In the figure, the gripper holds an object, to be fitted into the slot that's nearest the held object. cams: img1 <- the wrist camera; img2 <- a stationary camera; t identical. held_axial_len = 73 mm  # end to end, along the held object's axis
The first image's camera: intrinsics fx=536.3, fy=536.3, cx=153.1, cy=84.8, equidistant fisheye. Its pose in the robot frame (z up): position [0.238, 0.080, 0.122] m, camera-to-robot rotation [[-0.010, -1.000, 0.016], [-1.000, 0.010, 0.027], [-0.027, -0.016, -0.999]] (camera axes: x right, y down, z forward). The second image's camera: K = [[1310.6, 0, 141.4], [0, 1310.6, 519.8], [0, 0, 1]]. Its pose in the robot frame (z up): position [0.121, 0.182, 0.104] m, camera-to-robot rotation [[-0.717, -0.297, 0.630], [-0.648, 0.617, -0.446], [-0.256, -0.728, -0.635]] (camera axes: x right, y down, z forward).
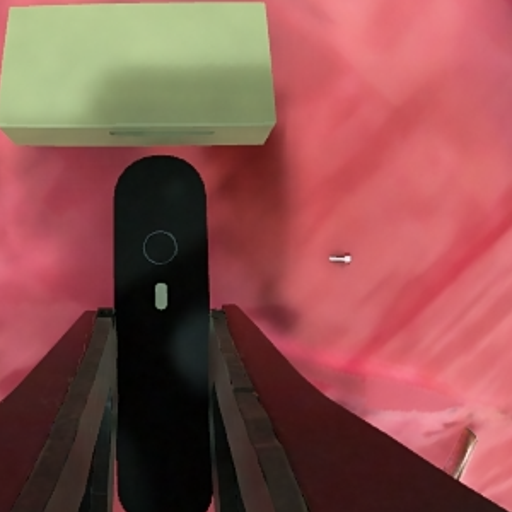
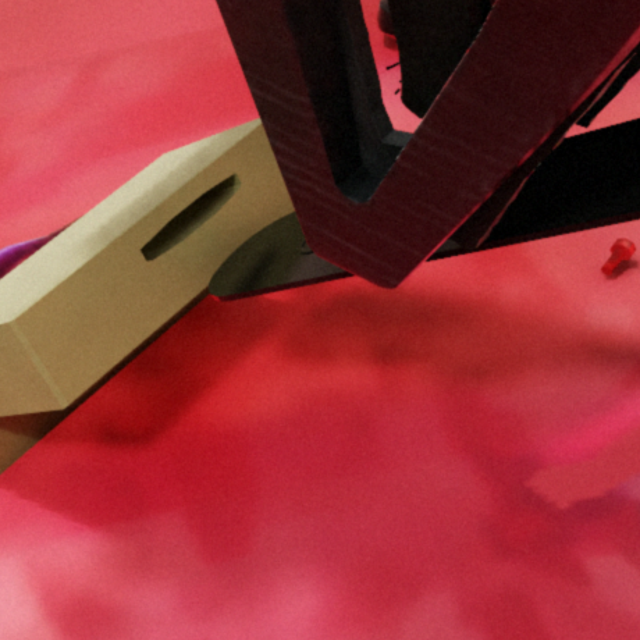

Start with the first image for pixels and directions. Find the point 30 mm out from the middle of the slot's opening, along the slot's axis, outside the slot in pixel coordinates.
(162, 301)
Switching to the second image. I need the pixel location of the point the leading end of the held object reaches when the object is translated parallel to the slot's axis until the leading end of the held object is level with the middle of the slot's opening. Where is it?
(215, 266)
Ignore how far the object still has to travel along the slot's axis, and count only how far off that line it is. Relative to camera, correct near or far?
Near
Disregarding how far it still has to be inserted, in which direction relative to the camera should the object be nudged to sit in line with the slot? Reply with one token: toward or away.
toward
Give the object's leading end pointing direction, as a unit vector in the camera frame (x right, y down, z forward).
[-0.59, -0.01, 0.81]
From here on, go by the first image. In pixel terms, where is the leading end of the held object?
(158, 155)
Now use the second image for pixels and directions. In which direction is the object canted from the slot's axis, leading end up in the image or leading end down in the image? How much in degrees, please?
0°
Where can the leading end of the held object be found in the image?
(227, 263)
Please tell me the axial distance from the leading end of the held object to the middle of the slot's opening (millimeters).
2 mm
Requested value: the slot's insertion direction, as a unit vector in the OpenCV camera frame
[-0.57, -0.01, 0.82]
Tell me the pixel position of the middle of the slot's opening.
(193, 217)
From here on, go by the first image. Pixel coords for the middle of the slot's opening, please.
(161, 133)
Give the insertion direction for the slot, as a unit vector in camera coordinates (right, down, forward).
[0.00, -0.92, 0.38]
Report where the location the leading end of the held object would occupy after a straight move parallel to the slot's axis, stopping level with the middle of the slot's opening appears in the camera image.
(158, 144)
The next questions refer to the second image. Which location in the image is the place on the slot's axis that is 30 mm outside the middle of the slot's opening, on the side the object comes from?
(362, 166)
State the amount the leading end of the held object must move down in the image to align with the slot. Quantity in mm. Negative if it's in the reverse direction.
-7
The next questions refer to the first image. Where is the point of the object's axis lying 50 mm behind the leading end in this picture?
(163, 418)
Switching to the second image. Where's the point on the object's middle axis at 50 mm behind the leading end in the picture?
(564, 184)
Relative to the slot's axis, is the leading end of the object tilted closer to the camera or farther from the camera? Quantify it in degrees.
Closer, 1°
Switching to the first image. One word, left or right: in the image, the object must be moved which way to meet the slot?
right
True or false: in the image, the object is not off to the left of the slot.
False
